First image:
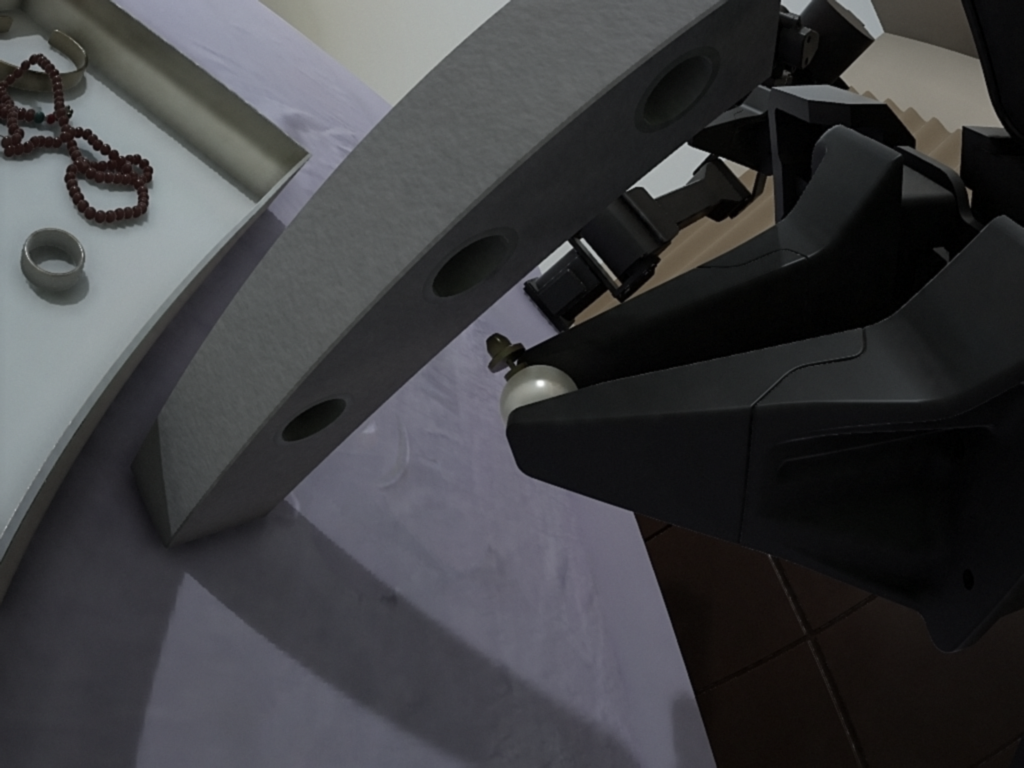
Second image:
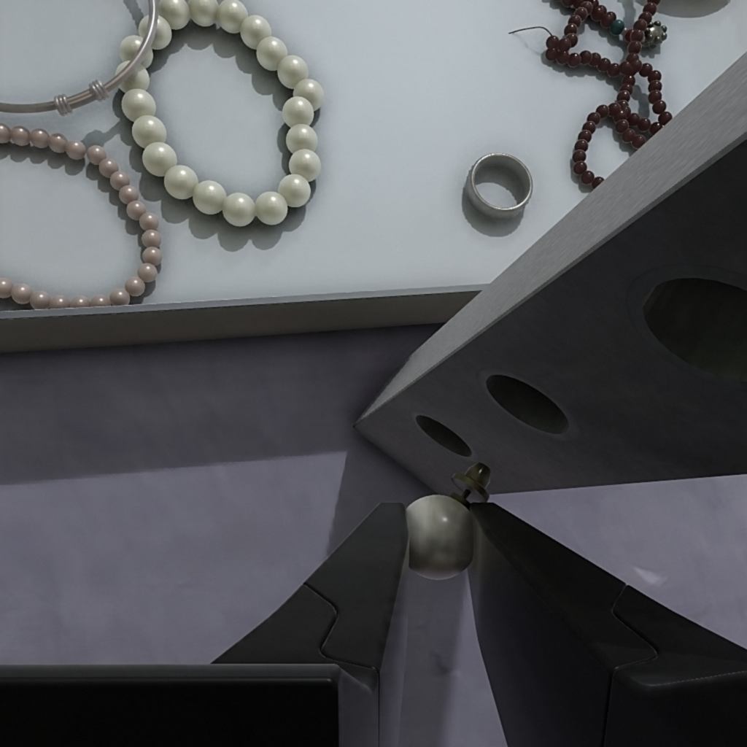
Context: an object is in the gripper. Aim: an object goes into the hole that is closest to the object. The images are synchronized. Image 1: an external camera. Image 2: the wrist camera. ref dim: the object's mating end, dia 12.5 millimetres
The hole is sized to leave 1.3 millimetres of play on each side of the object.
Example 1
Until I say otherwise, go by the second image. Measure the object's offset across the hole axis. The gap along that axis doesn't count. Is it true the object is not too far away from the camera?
No
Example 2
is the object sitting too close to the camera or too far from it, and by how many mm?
too far from the camera, 4.7 mm
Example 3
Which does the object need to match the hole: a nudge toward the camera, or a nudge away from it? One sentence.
It needs a nudge toward the camera.
